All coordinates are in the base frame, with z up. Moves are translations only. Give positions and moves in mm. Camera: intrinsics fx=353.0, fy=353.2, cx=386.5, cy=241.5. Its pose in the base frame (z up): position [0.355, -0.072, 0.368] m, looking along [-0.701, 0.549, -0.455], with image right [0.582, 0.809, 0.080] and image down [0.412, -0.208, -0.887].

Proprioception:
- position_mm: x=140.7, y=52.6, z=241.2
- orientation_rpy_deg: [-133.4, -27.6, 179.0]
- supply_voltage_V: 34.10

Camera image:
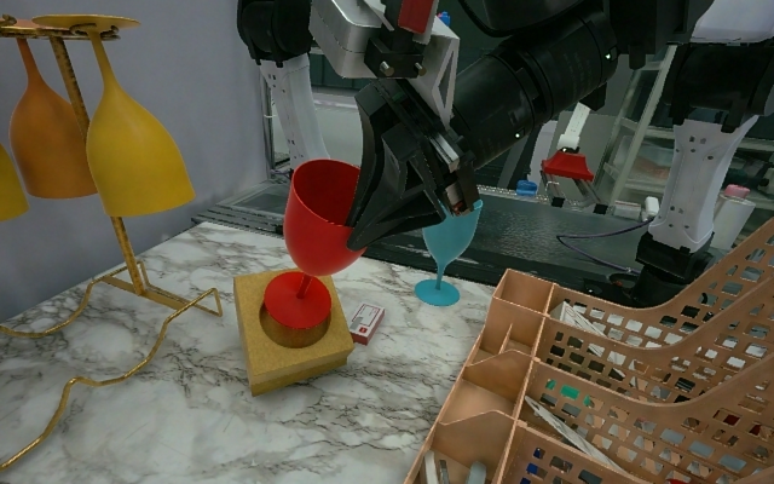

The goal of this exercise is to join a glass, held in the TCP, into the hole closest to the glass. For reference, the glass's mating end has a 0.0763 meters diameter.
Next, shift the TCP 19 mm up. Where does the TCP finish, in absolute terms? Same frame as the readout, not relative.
x=140.7, y=52.6, z=260.2
